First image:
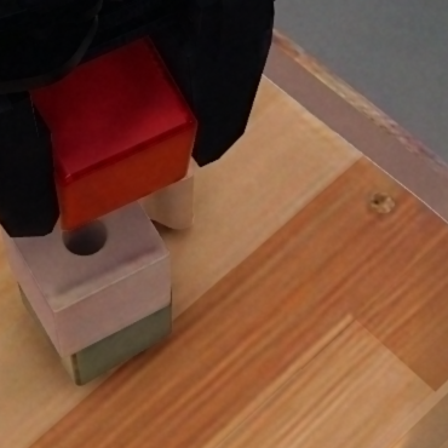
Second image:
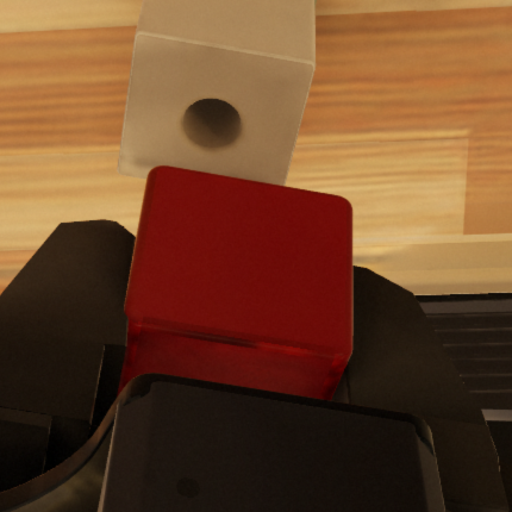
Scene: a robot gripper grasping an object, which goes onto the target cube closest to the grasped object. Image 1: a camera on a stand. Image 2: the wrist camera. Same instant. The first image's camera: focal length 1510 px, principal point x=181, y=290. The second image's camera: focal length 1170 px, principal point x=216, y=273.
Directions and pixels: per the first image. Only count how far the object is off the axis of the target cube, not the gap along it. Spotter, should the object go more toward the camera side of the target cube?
Yes
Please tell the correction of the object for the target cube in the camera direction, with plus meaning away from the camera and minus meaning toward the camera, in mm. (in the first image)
-2 mm
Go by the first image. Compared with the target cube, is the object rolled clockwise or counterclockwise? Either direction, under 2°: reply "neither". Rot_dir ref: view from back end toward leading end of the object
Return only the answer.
neither
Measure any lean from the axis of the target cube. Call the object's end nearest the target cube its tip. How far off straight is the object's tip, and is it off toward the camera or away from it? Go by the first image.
8°, away from the camera
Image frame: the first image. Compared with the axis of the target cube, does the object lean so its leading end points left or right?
left
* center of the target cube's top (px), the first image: x=82, y=231
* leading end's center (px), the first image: x=93, y=145
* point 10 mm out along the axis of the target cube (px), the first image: x=80, y=211
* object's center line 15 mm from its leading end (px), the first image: x=94, y=116
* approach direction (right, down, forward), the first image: [0.00, 0.42, 0.91]
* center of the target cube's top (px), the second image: x=212, y=122
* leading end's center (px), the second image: x=233, y=246
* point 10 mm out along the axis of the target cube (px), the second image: x=208, y=155
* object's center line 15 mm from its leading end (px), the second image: x=226, y=324
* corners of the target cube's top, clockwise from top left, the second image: x=134, y=31, x=317, y=63, x=282, y=204, x=114, y=176
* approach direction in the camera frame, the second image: [0.05, -0.64, 0.76]
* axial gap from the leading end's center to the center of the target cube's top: 34 mm
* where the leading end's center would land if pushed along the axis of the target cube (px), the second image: x=242, y=124
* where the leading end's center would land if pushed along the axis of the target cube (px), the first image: x=101, y=220
